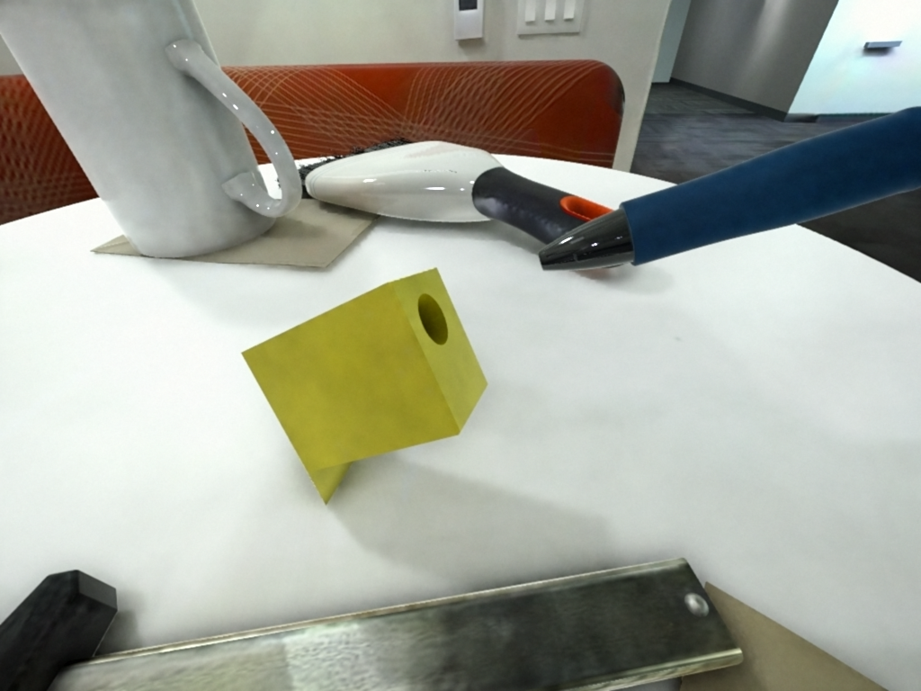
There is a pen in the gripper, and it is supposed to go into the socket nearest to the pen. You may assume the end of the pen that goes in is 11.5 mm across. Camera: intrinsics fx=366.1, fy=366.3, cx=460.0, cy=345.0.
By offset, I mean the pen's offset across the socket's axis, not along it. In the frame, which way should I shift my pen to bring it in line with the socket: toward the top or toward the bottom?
bottom
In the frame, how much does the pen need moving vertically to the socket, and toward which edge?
2.7 mm, toward the bottom edge
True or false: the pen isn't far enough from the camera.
True
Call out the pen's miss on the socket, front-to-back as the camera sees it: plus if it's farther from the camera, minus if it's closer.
-1.0 mm
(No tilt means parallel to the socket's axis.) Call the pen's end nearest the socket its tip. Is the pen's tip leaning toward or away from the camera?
It's leaning toward the camera.
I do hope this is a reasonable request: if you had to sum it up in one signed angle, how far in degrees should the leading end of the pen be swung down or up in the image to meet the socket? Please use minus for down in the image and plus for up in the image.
-6°
